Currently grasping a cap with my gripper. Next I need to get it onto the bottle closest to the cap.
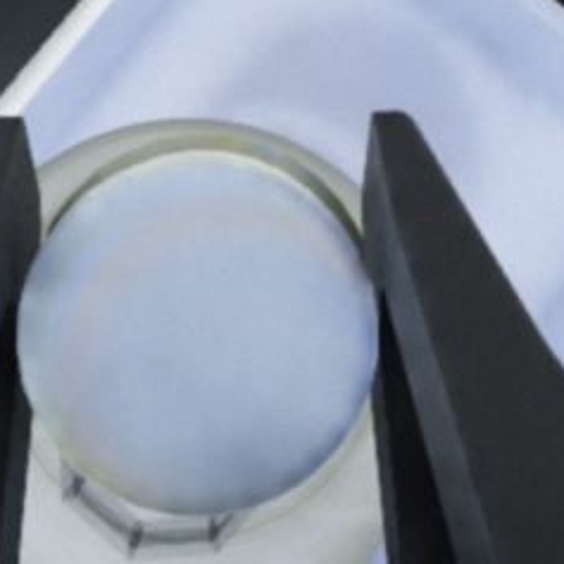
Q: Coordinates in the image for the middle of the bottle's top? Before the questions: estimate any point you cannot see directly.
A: [166, 446]
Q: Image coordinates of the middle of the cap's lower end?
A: [204, 306]
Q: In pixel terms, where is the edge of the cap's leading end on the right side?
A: [375, 306]
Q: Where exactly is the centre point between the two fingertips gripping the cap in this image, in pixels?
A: [200, 155]
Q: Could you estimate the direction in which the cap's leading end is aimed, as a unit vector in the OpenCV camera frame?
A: [-0.02, 0.03, 1.00]
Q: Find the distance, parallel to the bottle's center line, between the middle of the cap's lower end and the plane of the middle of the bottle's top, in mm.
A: Unclear from nearly end-on: about 19 to 35 mm. A side view would help.
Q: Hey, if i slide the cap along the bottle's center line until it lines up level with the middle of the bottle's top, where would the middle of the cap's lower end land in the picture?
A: [206, 298]
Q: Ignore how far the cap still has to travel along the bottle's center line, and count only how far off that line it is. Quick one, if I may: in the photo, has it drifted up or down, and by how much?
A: Up, 16 mm
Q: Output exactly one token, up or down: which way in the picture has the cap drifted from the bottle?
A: up
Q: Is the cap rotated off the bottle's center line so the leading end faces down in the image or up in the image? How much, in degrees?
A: Up, 6.0°
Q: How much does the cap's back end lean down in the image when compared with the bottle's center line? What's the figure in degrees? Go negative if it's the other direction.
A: 6.0
